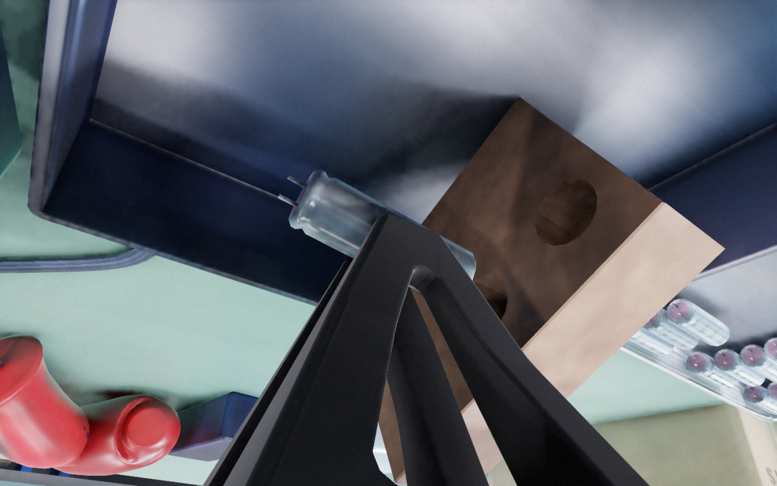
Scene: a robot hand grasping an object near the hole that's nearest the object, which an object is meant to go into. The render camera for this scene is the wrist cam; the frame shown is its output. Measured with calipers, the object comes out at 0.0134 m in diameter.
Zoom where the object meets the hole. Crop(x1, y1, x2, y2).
crop(200, 0, 680, 480)
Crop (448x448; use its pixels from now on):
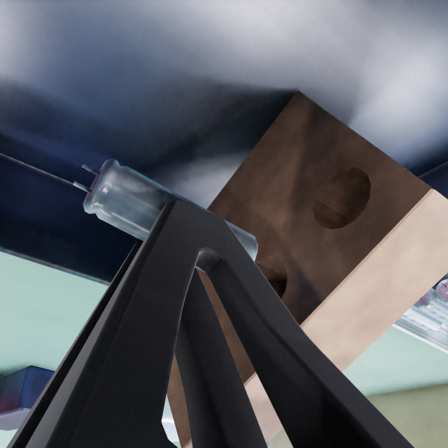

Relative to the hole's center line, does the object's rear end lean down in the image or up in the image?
Up

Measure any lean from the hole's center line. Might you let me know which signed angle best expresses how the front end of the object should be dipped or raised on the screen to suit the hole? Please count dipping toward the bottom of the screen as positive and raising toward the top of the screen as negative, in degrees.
-3°

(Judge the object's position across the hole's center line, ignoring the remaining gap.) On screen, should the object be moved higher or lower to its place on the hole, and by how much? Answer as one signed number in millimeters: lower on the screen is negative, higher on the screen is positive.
-3.6 mm
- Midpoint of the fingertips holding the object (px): (178, 231)
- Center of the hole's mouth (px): (263, 285)
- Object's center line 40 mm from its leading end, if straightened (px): (102, 196)
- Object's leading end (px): (242, 260)

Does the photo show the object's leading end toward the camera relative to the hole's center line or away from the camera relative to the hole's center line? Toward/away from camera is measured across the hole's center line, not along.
Toward

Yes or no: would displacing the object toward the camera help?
No

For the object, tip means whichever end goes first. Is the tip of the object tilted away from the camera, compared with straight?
No

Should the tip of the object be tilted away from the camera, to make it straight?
Yes
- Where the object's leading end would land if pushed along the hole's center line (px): (288, 281)
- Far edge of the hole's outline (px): (245, 276)
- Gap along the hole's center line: 16.6 mm
